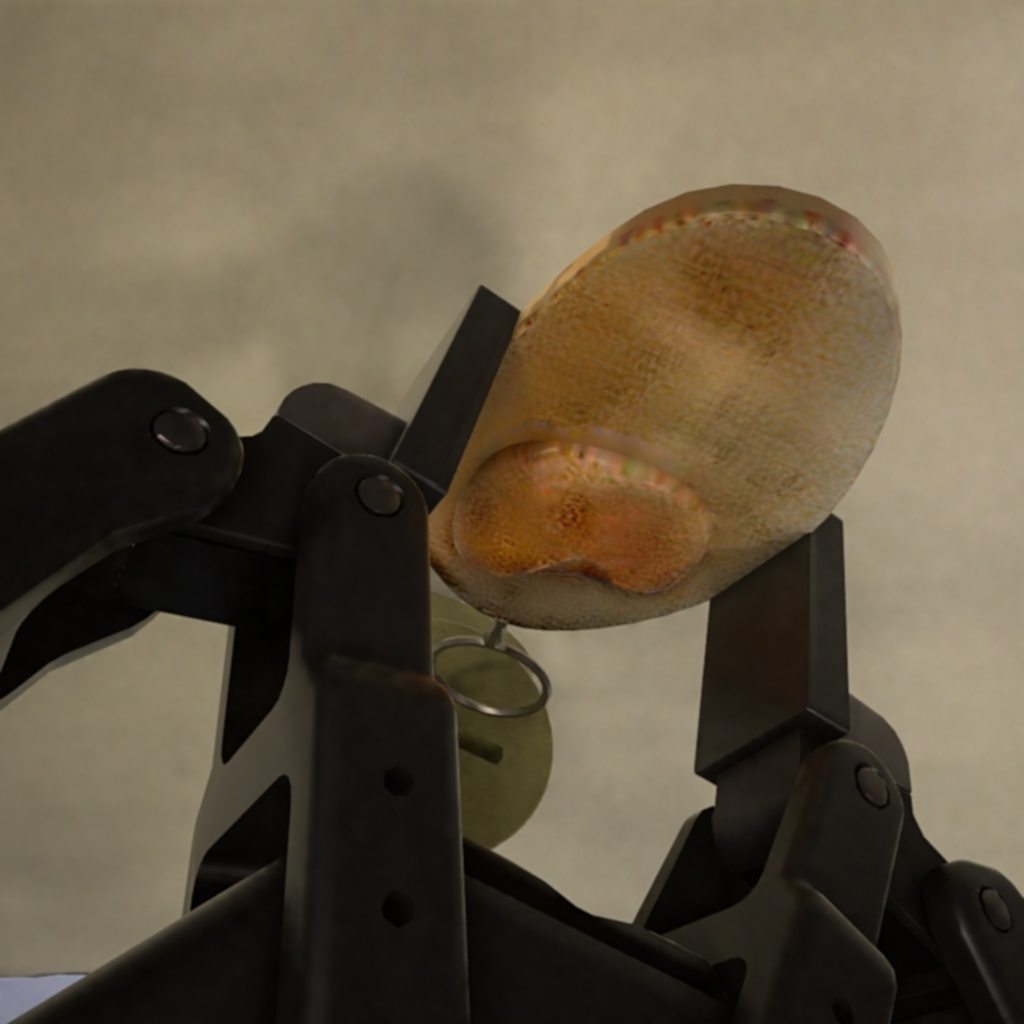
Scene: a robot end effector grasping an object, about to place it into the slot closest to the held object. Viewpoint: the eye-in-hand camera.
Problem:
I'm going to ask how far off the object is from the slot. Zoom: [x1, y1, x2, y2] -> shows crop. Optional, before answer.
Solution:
[330, 480, 710, 860]
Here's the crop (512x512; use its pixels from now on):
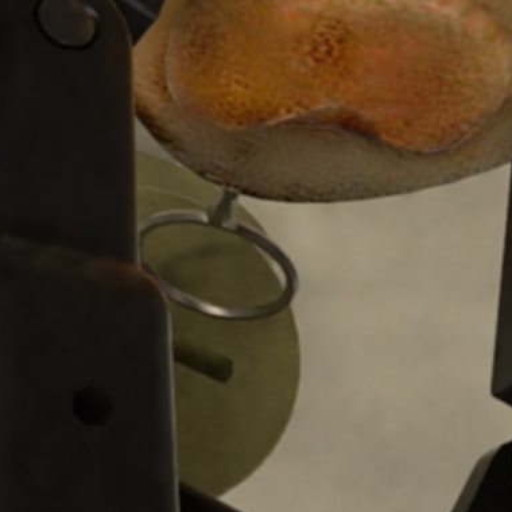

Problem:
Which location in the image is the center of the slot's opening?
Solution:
(150, 335)

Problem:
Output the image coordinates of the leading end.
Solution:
(179, 301)

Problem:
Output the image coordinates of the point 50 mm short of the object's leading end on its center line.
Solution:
(331, 145)

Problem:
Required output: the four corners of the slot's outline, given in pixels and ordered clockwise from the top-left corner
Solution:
(71, 284), (236, 362), (228, 386), (60, 308)

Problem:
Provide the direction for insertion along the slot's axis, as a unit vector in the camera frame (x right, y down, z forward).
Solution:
[-0.37, 0.51, 0.77]

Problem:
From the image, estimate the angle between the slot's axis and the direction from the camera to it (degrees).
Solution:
26.6°

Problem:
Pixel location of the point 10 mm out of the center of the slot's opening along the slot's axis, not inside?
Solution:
(171, 312)

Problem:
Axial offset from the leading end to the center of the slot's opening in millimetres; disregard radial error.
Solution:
1.6 mm

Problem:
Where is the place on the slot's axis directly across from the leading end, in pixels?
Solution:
(153, 332)

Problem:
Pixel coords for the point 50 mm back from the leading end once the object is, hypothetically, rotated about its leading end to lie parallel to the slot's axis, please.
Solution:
(313, 158)

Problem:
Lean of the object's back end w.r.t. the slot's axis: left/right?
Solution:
Right

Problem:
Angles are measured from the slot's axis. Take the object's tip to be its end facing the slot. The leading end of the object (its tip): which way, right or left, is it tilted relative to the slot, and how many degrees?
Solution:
Left, 3.0°

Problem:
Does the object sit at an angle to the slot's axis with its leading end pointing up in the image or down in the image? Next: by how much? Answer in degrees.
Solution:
Down, 2.7°

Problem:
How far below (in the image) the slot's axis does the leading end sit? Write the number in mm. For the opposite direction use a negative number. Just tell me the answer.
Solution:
-5.5

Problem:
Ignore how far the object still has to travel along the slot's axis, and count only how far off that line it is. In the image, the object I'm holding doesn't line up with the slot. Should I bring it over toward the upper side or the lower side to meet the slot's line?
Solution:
lower
